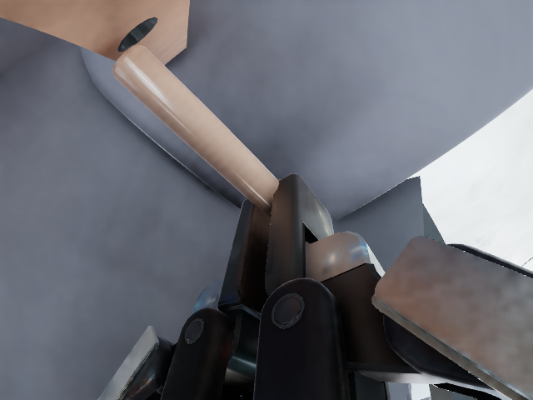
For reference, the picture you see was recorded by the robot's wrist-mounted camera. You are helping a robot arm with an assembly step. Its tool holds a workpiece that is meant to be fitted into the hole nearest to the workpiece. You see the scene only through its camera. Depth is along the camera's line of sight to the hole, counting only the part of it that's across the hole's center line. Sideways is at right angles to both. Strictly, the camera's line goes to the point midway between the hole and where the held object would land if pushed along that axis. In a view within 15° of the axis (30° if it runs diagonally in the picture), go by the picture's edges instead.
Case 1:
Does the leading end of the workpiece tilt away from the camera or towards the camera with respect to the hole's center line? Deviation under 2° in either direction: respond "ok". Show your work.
If it were straight, the workpiece would be seen about 75° from end-on
It's seen about 75° from end-on
Its rear end leans 75 - 75 = 0°
Final answer: ok
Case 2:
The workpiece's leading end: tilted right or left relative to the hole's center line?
Left
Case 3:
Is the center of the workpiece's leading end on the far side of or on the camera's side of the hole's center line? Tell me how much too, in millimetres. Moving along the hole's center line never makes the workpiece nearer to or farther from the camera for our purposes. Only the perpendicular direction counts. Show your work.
Leading end at (124, 57), hole at (137, 34)
Gap along the axis ≈ 4.8 mm
Pushed straight in, it lands at (112, 43)
Its miss has a component of 9.4 px towards the camera
Scale that way ≈ 1.18 px/mm
Offset = 9.4 / 1.18 = 8.0 mm
Final answer: 8.0 mm to the camera's side
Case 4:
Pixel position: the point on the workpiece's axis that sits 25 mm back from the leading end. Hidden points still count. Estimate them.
(199, 128)
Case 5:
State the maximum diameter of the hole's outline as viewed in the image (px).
42
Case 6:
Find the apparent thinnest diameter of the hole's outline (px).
11
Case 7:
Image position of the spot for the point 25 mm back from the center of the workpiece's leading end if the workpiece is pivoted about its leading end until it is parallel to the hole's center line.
(192, 134)
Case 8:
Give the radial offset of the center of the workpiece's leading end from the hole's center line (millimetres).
9.9
